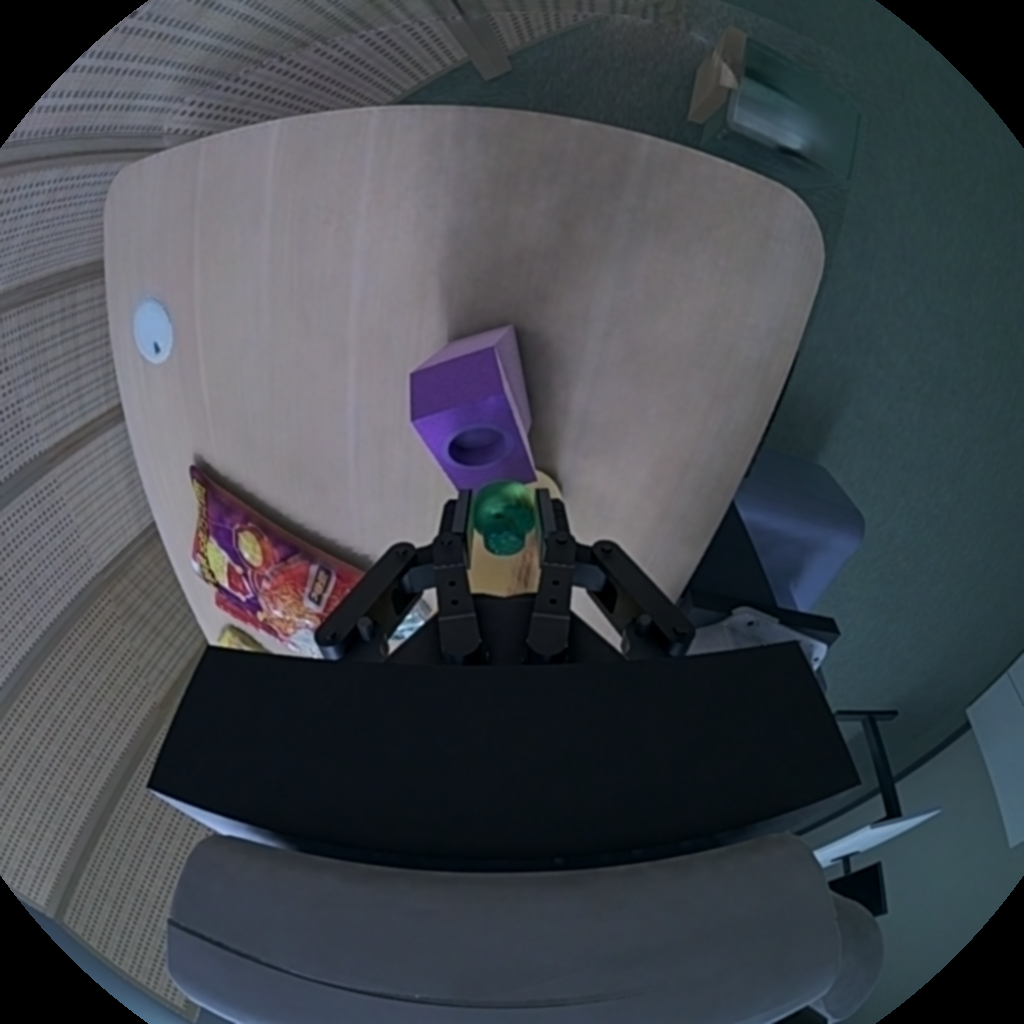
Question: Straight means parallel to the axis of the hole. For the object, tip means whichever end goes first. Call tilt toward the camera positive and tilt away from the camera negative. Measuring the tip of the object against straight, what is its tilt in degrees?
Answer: -11°
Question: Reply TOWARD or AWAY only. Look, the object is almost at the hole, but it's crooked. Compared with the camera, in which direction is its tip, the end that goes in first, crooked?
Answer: AWAY
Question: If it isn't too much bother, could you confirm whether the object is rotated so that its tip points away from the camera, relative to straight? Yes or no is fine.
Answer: Yes
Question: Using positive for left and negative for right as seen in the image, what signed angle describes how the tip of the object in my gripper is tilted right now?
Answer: -7°
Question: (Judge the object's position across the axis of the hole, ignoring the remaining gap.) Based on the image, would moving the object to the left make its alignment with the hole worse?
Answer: No
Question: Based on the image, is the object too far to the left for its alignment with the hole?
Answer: No
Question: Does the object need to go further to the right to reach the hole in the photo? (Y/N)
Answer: N
